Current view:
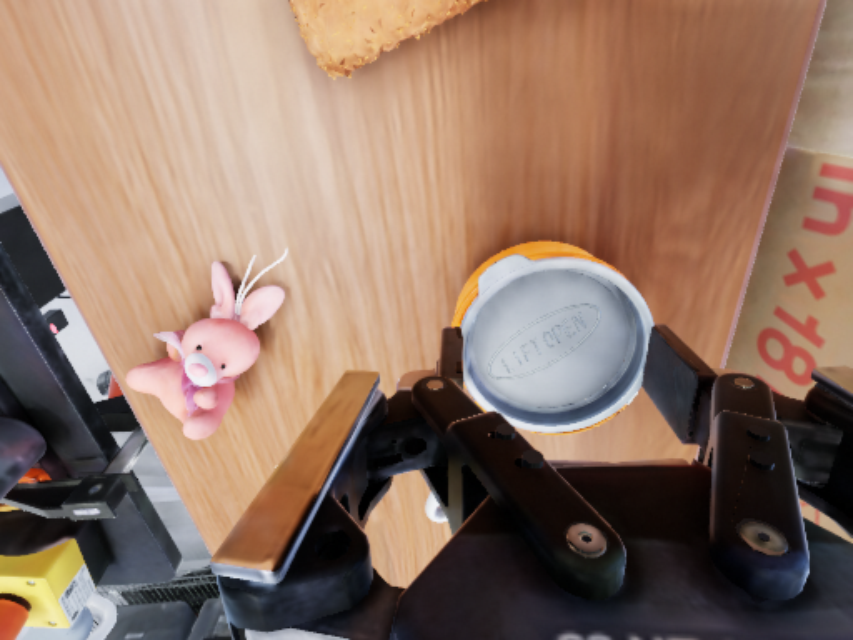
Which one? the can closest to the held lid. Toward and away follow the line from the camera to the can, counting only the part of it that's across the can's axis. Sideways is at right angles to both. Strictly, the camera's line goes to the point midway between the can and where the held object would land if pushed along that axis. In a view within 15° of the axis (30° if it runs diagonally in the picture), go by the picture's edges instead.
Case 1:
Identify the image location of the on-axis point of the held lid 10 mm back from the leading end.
(554, 354)

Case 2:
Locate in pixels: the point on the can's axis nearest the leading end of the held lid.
(571, 390)

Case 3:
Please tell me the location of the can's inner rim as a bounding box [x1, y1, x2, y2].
[489, 309, 645, 433]

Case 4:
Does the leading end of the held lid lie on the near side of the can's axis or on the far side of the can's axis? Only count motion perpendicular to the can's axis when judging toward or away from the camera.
near side

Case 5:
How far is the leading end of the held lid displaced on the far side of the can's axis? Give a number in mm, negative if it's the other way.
-25

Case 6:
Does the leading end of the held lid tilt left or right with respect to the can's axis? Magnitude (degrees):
0°

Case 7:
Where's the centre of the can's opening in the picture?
(565, 376)

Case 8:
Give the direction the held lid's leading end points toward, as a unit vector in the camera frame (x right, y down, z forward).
[0.06, -0.39, 0.92]

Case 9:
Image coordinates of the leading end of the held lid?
(549, 341)

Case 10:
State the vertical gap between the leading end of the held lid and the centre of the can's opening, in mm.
9 mm

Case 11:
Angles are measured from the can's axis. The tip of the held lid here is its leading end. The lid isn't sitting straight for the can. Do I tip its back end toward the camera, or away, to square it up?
Away

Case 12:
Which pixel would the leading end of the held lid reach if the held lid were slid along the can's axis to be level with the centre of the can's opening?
(543, 328)
